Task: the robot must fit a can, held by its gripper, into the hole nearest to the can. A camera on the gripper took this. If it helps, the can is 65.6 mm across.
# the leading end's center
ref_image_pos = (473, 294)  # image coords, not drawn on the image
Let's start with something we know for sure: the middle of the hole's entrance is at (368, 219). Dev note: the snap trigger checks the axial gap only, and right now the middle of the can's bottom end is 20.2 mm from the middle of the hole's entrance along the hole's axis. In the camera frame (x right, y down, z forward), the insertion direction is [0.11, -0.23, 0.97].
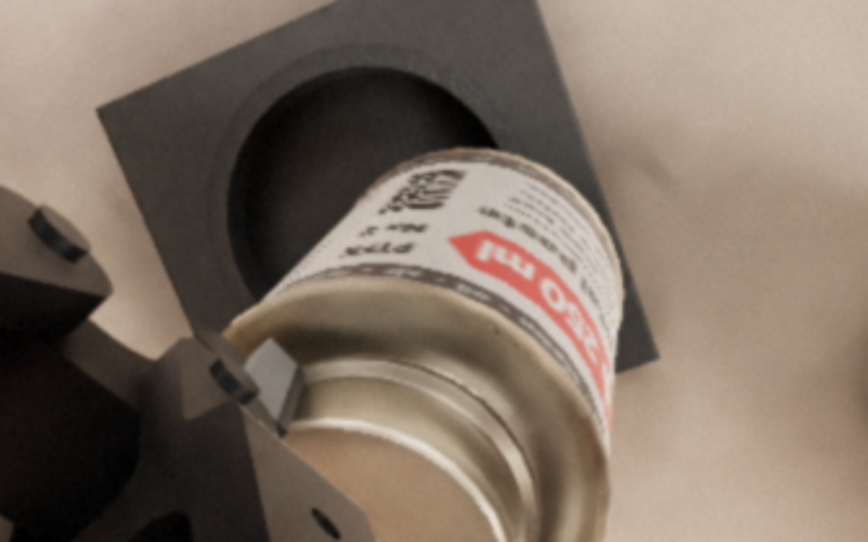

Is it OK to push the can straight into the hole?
Not yet. Swing the can's back end 6° to the right and 14° toward the top of the picture, pivoting on its leading end. Move the can 2.70 cm to the left and 1.53 cm toward the top of the picture. Then slide it straight in.

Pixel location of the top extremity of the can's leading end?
(468, 146)

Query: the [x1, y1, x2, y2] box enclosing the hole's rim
[227, 66, 514, 362]

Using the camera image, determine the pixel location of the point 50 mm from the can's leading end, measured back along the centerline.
(426, 397)

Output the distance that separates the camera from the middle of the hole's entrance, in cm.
22.6 cm

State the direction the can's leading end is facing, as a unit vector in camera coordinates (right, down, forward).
[0.21, -0.45, 0.87]

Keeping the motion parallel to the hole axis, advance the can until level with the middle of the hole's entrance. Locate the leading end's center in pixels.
(478, 283)

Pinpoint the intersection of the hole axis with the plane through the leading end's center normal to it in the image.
(353, 224)

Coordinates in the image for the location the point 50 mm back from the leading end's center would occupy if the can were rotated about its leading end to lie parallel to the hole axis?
(455, 333)
